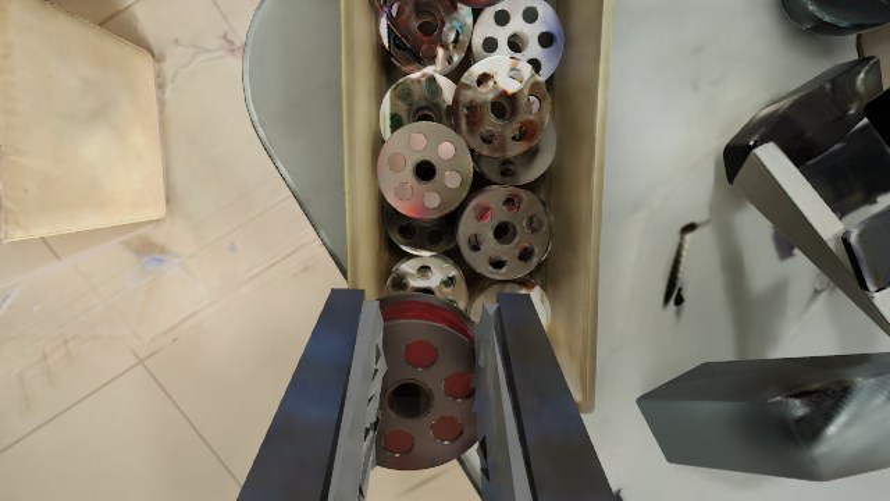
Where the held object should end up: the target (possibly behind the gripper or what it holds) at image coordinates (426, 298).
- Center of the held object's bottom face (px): (411, 361)
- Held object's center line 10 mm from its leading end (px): (409, 396)
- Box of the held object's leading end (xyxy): [334, 291, 486, 425]
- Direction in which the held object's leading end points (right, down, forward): [-0.04, -0.30, 0.95]
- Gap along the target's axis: 62.4 mm
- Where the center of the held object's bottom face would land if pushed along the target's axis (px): (418, 279)
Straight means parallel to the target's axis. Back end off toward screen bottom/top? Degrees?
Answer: Toward screen bottom, 7.9°
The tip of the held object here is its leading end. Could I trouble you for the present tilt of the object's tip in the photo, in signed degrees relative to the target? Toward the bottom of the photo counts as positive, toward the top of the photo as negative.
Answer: -7.9°
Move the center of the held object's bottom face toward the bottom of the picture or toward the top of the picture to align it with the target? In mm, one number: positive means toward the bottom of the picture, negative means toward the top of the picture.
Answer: 5.9
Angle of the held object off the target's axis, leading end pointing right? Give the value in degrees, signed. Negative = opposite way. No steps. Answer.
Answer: -0.1
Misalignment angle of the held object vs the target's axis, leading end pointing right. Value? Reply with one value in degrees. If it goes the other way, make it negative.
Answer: -0.1
